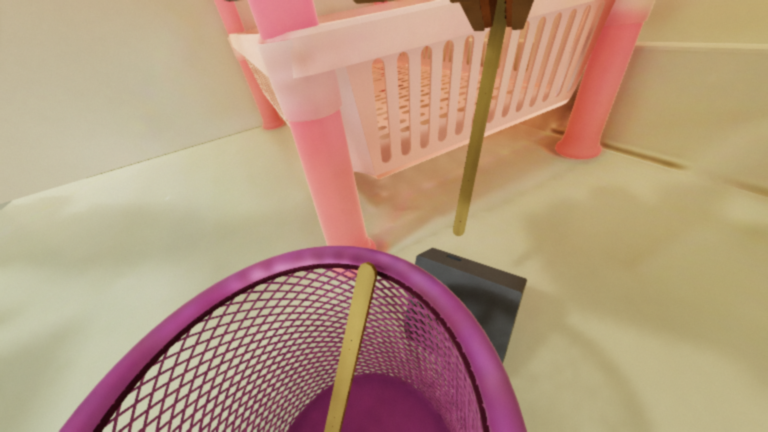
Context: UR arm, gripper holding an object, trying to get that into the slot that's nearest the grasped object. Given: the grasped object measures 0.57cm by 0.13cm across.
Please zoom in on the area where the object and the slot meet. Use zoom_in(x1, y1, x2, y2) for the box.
zoom_in(400, 180, 500, 280)
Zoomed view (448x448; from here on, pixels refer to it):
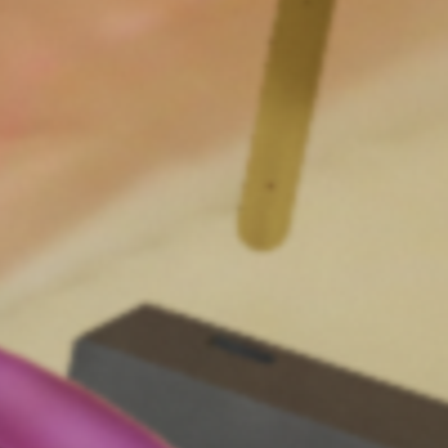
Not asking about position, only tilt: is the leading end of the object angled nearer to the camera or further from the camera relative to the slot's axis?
further
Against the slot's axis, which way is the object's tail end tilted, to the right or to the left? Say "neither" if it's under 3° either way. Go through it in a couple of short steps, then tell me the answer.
Leading end at [258, 249]
20 mm back along its center line: [290, 81]
If it were straight, that would be at [295, 77]
The difference has a component of 3.5 px to the left
At about 9.47 px/mm, that's 3.5 / 9.47 = 0.4 mm
Its tail end leans asin(0.4 / 20) = 1° that way, so its leading end points to the right
Answer: neither
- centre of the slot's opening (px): [241, 349]
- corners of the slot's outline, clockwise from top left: [203, 342], [214, 335], [279, 357], [269, 364]
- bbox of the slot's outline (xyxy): [203, 335, 279, 364]
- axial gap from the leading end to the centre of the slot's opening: 12.2 mm
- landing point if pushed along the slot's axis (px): [236, 348]
